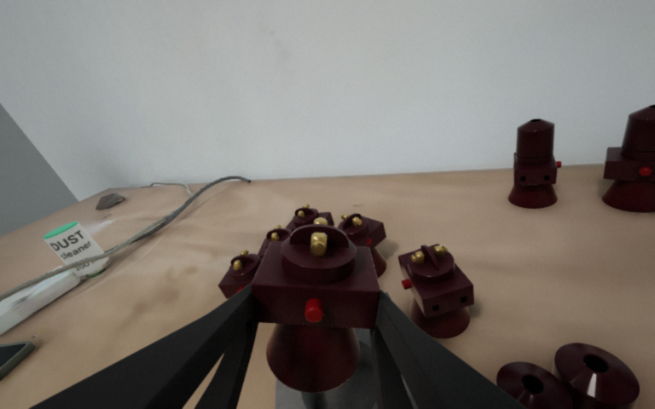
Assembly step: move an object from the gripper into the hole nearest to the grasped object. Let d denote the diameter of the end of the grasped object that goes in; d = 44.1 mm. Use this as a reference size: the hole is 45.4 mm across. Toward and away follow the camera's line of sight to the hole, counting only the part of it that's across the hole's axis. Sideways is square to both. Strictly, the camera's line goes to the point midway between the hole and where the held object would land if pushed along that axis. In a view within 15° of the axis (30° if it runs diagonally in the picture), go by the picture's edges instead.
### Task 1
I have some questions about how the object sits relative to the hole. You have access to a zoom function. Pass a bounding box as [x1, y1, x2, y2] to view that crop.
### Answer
[170, 119, 460, 409]
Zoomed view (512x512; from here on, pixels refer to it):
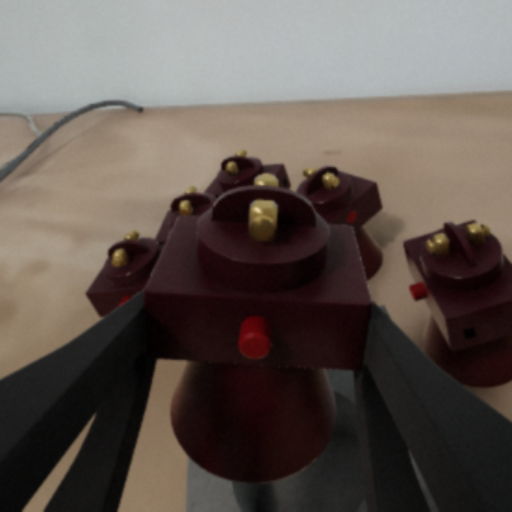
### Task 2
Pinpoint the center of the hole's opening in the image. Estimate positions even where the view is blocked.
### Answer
[301, 454]
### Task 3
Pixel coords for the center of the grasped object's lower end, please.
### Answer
[254, 402]
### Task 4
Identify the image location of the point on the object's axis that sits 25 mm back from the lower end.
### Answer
[258, 327]
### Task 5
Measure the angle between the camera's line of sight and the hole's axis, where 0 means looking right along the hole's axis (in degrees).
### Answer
33
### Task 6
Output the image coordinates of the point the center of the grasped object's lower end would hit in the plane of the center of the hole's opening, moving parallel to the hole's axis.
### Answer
[288, 472]
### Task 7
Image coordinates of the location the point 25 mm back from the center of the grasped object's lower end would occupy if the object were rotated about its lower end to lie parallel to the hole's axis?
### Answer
[222, 339]
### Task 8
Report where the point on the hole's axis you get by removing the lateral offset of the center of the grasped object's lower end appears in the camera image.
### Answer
[269, 384]
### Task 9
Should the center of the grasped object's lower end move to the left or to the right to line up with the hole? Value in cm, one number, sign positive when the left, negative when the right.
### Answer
-0.6
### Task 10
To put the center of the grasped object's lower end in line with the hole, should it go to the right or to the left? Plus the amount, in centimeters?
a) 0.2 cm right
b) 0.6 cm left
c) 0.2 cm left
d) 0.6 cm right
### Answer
d
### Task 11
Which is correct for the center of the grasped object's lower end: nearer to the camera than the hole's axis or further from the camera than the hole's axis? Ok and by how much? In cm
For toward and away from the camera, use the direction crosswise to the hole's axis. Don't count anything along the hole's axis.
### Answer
0.3 cm nearer
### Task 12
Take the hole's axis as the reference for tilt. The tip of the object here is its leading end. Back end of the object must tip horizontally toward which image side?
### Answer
Left
